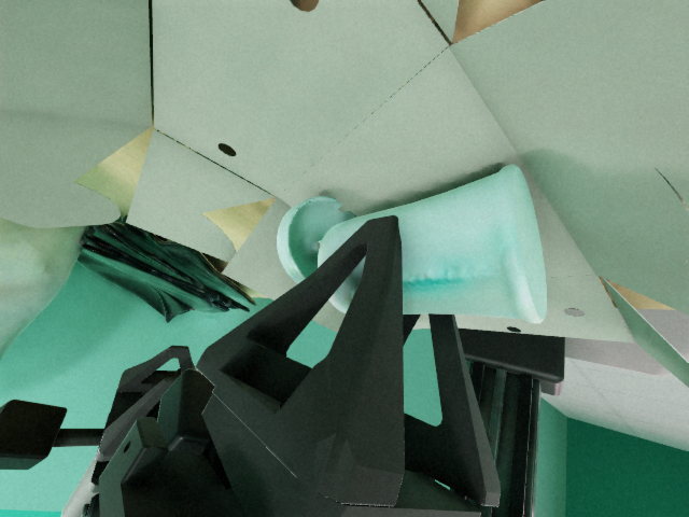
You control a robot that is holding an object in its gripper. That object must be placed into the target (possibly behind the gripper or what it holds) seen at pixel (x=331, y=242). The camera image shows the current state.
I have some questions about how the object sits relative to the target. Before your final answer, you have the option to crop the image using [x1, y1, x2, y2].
[230, 60, 650, 480]
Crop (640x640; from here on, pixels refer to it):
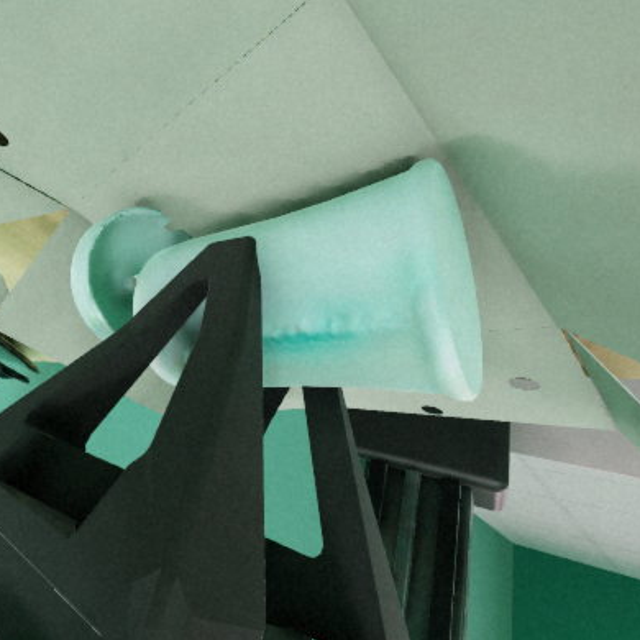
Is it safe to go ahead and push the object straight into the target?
No. Tilt the object's back end 2 degrees up in the image and 11 degrees towards the camera, pivoting on its leading end. Shift the object 15.8 mm up in the image and 2.0 mm towards the camera. Then push it straight in.
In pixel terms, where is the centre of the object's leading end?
(185,316)
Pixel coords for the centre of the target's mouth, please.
(153,276)
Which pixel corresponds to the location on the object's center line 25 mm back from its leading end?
(249,306)
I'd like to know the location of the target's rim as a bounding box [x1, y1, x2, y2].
[90, 210, 205, 345]
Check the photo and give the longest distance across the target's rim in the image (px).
137
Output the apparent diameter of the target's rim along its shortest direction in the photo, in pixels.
113
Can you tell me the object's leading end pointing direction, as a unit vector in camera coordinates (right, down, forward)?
[-0.73, 0.13, 0.67]
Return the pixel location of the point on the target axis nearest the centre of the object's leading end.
(169,271)
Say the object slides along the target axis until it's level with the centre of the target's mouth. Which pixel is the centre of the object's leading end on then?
(168,318)
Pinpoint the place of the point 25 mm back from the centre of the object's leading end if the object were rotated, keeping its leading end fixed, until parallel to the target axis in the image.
(238,307)
